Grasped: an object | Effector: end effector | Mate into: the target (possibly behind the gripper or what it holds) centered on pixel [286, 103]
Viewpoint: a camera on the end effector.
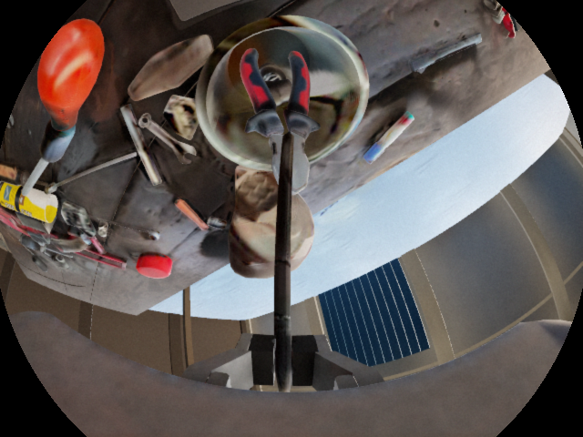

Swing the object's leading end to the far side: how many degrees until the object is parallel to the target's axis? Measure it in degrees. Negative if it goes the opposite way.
9

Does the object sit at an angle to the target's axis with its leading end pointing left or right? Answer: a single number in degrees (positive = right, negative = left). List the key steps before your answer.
Leading end at (288, 137)
50 mm back along its center line: (286, 205)
If it were straight, that would be at (306, 191)
The difference has a component of 25.0 px left
At about 1.98 px/mm, that's 25.0 / 1.98 = 12.6 mm
Its rear end leans asin(12.6 / 50) = 15° that way, so its leading end points right
=> 15

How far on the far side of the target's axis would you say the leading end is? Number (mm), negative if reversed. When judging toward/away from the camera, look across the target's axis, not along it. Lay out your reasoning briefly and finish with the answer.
Leading end at (288, 137), target at (286, 103)
Gap along the axis ≈ 4.0 mm
Pushed straight in, it lands at (287, 134)
Its miss has a component of 29.3 px to the far side
Scale that way ≈ 1.34 px/mm
Offset = 29.3 / 1.34 = 21.9 mm
=> 21.9
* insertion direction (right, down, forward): [-0.19, -0.80, 0.57]
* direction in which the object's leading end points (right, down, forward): [0.01, -0.92, 0.40]
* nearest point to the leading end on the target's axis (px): (287, 106)
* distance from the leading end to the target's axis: 22.9 mm
